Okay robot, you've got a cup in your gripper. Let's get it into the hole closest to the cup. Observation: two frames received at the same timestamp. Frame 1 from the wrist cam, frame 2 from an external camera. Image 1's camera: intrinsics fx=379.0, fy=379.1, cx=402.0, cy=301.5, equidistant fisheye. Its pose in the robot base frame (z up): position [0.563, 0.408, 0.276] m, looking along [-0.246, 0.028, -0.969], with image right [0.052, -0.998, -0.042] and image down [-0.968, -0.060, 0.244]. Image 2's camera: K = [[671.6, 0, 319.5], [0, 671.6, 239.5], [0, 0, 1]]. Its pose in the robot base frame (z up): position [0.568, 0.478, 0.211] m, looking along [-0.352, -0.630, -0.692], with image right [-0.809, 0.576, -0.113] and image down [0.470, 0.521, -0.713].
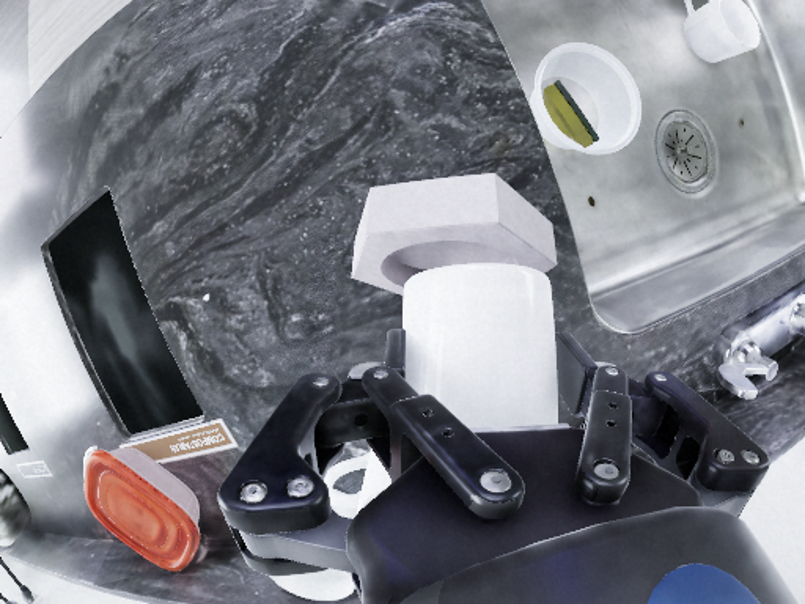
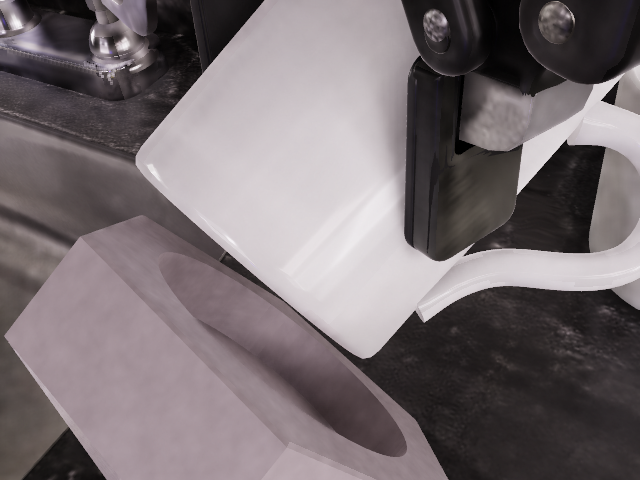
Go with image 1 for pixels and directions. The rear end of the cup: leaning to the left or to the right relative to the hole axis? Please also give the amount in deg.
1° right
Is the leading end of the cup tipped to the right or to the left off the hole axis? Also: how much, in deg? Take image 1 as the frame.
1° left
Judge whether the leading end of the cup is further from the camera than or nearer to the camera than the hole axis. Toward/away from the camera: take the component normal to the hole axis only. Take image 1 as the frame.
nearer
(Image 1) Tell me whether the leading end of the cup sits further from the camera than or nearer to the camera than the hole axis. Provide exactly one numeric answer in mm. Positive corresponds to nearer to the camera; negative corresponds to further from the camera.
13.1
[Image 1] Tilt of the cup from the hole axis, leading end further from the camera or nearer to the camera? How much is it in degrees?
6° nearer
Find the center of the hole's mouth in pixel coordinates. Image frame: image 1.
(450, 271)
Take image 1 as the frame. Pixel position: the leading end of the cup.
(476, 282)
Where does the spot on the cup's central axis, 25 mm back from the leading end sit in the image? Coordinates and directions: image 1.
(478, 337)
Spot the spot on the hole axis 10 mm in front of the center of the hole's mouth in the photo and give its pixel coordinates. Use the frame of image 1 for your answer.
(450, 290)
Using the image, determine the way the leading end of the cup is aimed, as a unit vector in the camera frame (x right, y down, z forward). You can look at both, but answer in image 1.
[0.01, -0.98, 0.19]
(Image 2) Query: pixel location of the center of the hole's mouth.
(285, 347)
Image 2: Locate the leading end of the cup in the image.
(250, 263)
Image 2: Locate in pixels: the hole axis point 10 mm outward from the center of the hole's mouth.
(312, 312)
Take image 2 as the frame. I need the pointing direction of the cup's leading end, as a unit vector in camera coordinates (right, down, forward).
[-0.65, 0.76, -0.06]
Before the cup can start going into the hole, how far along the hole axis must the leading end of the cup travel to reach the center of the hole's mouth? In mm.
10.7 mm
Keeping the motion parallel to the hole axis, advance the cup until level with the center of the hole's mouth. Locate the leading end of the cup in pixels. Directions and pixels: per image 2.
(220, 301)
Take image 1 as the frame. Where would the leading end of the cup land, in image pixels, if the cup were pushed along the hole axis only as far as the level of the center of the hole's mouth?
(476, 261)
